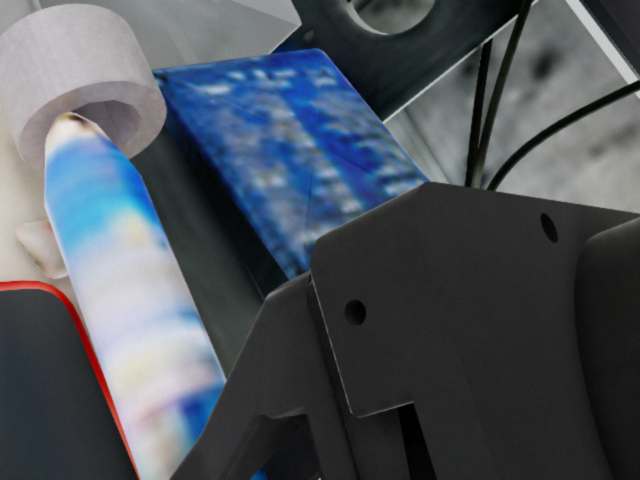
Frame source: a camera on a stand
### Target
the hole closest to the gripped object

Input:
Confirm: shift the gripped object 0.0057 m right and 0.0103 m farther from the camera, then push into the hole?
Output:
Yes. It's already straight, so go ahead.
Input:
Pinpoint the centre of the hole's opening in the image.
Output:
(95, 131)
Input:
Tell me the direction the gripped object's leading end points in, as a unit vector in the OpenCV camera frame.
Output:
[-0.42, -0.83, 0.36]
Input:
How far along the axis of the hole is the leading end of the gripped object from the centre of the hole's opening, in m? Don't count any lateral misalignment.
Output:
0.0008 m
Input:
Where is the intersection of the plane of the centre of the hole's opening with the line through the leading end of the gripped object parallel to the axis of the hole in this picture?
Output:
(65, 117)
